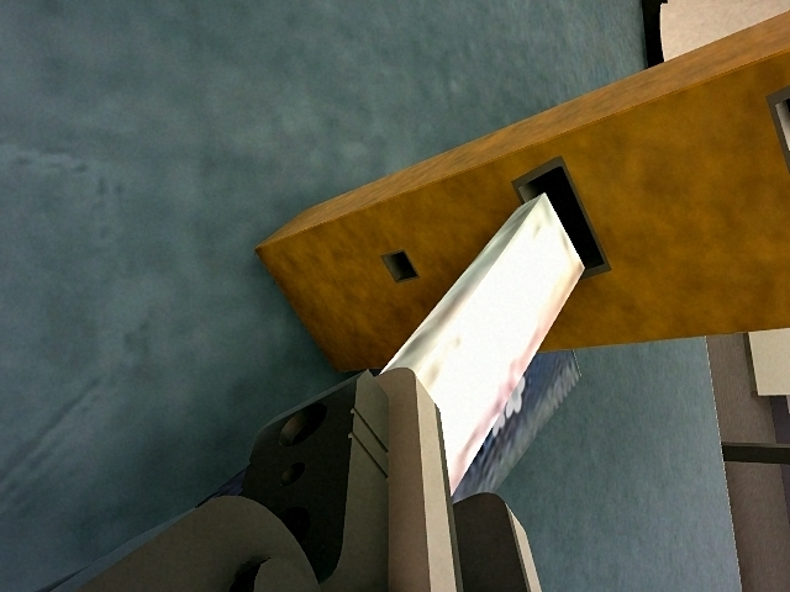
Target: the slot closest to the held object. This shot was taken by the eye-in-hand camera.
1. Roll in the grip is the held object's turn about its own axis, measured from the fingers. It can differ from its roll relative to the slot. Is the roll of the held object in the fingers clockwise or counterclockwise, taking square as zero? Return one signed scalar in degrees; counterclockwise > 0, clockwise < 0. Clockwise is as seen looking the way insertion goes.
1.0
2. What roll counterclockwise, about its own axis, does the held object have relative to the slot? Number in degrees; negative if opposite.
0.0
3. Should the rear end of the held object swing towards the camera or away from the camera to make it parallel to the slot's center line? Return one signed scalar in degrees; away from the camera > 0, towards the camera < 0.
-7.6
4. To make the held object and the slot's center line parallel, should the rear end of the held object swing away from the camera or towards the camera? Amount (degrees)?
towards, 7.6°
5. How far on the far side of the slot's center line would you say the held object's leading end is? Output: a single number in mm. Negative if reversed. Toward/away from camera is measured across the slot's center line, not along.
-0.2
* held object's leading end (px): (551, 234)
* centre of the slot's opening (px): (561, 225)
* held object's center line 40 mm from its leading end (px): (460, 368)
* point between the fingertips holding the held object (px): (406, 508)
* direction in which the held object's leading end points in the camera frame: [0.54, -0.63, 0.55]
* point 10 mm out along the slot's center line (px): (544, 248)
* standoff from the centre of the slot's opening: 5.1 mm
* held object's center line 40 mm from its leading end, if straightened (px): (470, 352)
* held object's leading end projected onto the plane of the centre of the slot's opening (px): (559, 223)
